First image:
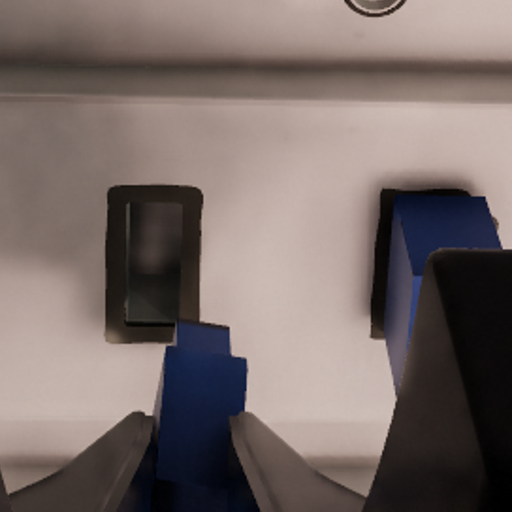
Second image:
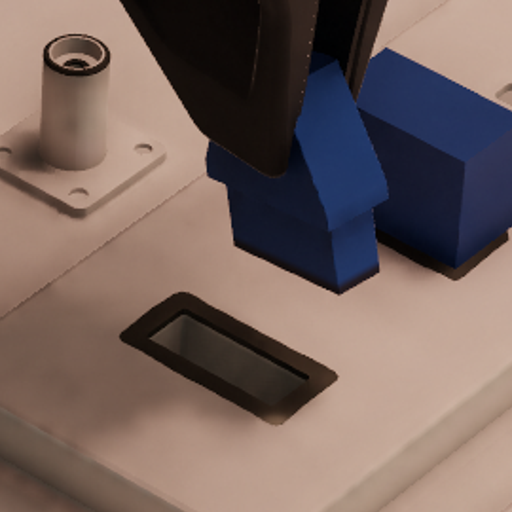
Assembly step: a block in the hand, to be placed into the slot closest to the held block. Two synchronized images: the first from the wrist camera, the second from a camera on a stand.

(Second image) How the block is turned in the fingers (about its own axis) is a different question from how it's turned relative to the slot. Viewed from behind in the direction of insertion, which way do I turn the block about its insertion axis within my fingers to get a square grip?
Anticlockwise
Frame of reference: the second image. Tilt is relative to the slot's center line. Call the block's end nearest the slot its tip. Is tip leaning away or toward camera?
toward
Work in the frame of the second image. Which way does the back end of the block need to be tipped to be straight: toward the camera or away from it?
The back end needs to be tipped toward the camera.
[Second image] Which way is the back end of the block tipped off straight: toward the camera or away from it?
The back end is tipped away from the camera.
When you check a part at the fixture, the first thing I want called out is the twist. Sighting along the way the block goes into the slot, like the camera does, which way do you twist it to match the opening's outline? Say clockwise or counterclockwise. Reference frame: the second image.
counterclockwise
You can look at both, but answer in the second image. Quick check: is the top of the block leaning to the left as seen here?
Yes.
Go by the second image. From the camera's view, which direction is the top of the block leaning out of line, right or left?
Left
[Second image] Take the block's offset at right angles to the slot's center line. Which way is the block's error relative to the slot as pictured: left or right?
Right
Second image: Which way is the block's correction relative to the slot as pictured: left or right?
Left
